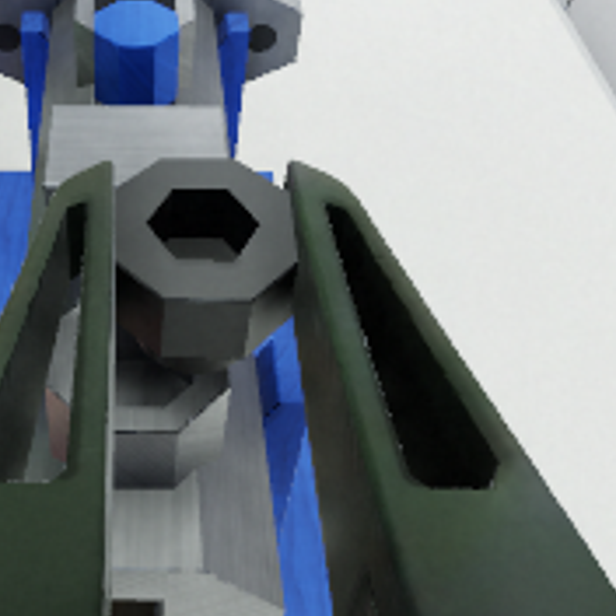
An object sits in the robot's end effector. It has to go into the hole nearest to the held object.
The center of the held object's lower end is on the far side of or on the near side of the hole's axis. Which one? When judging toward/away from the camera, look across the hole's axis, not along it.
far side
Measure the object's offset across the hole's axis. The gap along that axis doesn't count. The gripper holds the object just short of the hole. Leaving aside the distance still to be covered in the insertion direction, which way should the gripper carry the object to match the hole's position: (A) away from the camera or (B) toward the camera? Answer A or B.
B
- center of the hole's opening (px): [137, 354]
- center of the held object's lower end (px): [193, 325]
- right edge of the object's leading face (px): [253, 329]
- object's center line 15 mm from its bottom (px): [200, 255]
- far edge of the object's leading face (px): [194, 280]
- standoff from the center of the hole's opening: 5.0 mm
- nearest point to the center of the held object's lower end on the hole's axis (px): [137, 332]
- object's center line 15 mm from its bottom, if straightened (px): [199, 253]
